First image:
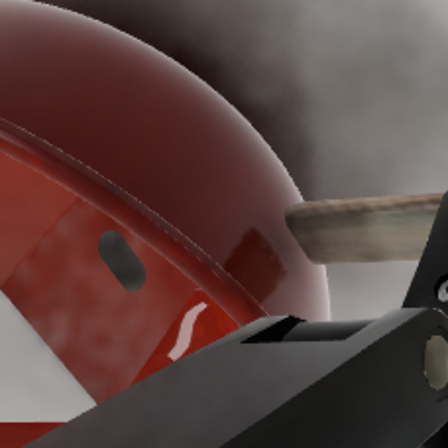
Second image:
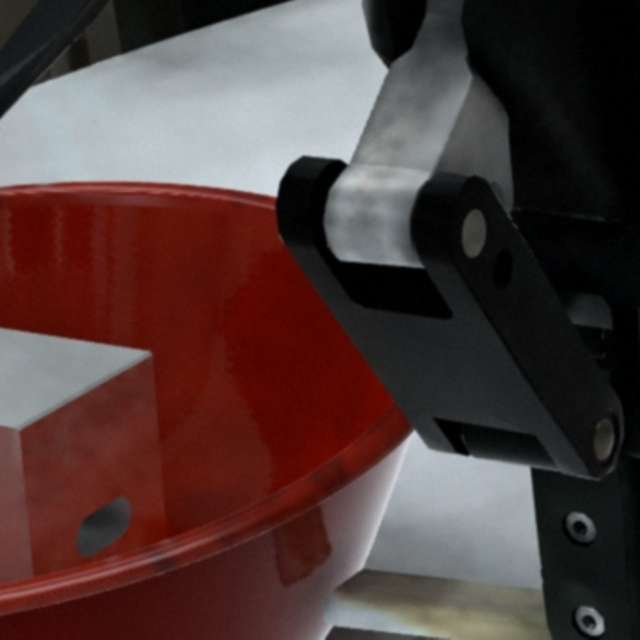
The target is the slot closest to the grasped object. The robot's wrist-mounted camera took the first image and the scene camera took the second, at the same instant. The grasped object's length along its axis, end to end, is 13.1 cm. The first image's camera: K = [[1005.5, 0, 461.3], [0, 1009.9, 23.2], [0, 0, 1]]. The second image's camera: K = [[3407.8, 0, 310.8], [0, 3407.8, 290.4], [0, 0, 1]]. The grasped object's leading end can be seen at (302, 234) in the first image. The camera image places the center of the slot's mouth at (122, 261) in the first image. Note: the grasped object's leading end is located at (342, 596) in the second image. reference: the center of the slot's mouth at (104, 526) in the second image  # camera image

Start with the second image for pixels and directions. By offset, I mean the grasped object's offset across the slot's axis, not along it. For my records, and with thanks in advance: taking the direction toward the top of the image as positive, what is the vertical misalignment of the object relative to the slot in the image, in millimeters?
-4 mm

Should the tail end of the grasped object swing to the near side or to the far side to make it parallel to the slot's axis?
far side

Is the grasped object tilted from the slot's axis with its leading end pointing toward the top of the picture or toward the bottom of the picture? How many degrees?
down, 4°

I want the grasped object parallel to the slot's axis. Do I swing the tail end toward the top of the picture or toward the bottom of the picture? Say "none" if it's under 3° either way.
down
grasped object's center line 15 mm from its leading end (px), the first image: (364, 231)
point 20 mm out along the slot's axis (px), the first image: (193, 252)
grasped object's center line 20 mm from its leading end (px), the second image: (457, 608)
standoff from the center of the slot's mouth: 44 mm
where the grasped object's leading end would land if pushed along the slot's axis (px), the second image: (100, 549)
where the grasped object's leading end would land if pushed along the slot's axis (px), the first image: (135, 255)
